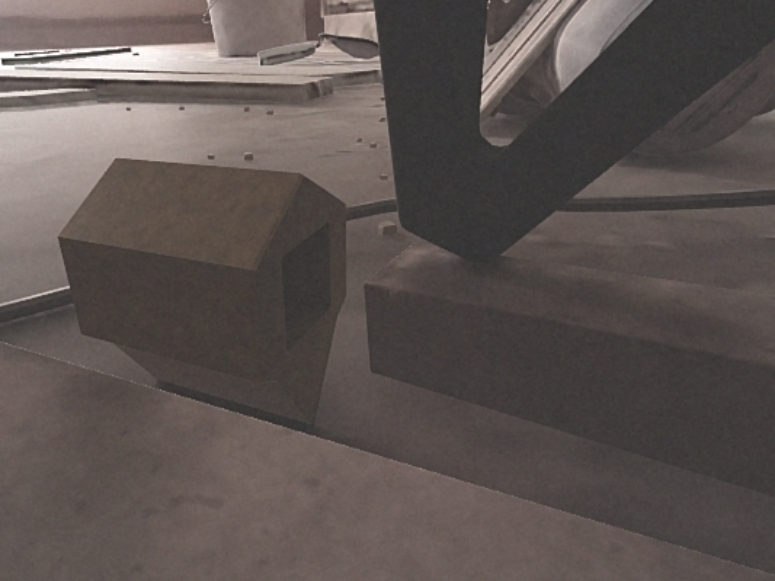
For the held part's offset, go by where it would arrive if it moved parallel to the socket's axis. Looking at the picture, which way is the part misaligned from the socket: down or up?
Down

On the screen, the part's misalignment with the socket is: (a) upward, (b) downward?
(b) downward

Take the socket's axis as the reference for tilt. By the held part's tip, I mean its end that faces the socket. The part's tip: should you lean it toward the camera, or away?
toward

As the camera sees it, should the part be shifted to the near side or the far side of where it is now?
the near side

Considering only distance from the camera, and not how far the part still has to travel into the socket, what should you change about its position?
Move it closer to the camera

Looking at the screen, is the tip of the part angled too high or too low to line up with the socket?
Too high
